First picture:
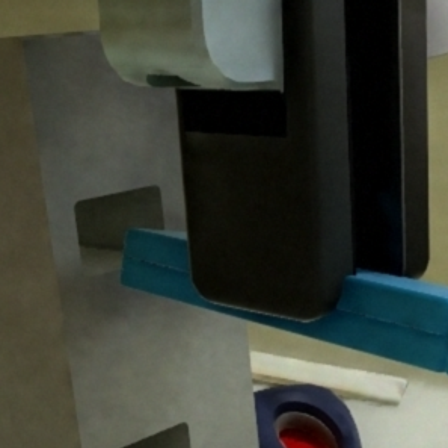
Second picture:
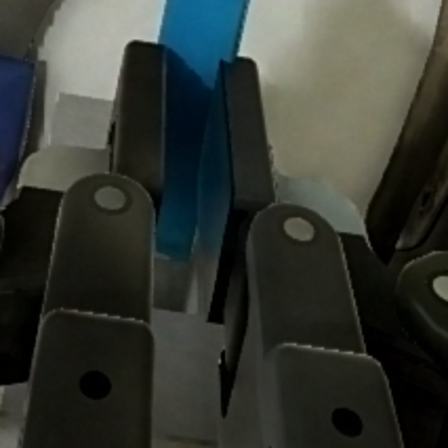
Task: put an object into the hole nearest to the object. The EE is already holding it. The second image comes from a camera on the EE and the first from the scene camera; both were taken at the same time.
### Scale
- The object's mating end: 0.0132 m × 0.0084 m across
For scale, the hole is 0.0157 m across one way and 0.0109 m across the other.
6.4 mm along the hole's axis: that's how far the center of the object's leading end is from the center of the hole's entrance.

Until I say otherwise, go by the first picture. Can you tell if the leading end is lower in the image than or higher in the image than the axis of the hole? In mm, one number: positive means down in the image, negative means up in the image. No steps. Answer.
3

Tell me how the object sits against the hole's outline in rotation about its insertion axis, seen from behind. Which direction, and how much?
Clockwise, 14 degrees

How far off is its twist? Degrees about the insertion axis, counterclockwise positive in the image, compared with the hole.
-14

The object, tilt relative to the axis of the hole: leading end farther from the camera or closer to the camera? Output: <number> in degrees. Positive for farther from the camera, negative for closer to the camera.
-1

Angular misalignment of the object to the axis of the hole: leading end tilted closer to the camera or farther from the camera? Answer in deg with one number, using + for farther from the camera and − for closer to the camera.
-1

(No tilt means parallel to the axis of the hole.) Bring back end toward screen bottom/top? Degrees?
Toward screen top, 4°

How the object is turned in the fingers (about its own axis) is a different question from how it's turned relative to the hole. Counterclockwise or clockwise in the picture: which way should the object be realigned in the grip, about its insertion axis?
counterclockwise

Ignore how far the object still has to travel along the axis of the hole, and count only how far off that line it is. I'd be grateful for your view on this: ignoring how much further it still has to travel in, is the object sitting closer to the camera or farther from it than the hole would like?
farther

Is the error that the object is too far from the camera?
Yes
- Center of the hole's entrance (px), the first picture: (122, 230)
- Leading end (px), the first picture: (156, 257)
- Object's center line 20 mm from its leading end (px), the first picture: (257, 280)
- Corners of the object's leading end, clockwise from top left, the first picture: (123, 226), (194, 231), (187, 287), (116, 285)
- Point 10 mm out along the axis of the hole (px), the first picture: (168, 234)
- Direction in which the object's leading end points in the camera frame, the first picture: [-0.76, -0.19, 0.62]
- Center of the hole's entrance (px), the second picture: (153, 282)
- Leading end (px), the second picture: (158, 237)
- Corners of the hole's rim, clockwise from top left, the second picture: (112, 251), (196, 264), (197, 315), (107, 301)
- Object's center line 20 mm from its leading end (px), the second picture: (178, 140)
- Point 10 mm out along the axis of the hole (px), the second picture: (163, 237)
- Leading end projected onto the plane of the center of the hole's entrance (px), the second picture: (151, 265)
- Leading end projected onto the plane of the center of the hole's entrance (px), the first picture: (127, 254)

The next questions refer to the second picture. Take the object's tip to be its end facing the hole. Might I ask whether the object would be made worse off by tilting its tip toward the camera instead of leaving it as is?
Yes
